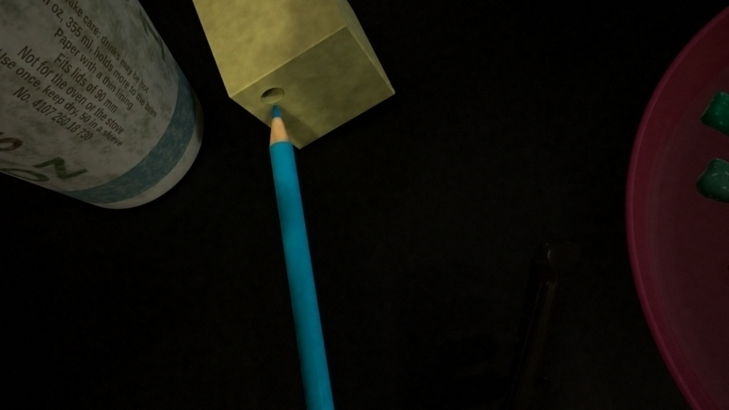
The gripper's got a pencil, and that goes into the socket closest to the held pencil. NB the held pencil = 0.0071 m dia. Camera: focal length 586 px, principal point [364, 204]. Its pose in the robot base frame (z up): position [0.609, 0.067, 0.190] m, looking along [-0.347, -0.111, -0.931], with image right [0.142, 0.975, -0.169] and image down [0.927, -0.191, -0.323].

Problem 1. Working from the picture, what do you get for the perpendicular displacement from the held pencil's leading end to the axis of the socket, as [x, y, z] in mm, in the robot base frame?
[-0.2, 0.9, 4.1]
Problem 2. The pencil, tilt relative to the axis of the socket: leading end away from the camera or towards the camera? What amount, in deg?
Towards, 2 deg
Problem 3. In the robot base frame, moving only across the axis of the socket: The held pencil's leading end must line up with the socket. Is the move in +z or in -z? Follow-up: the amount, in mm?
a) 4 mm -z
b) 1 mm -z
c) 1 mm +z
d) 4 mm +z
d
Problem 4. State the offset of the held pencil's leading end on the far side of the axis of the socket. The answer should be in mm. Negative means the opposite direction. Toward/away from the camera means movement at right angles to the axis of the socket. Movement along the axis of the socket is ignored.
4
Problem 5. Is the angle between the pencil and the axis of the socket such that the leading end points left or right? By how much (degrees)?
Right, 12 deg
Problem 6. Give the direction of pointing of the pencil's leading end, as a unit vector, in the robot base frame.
[-1.00, -0.04, 0.01]
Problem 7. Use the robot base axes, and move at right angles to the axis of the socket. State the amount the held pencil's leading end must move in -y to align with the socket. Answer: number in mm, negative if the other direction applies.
-1
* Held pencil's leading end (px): [274, 105]
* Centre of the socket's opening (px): [272, 95]
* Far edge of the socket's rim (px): [275, 102]
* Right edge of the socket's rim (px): [284, 91]
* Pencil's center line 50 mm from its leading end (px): [297, 257]
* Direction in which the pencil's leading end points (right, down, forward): [-0.18, -0.92, 0.34]
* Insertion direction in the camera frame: [-0.38, -0.85, 0.36]
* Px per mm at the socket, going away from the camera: 1.9
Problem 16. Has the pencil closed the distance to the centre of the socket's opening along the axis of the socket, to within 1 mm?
Yes
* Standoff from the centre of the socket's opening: 1 mm
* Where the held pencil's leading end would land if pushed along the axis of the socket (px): [274, 103]
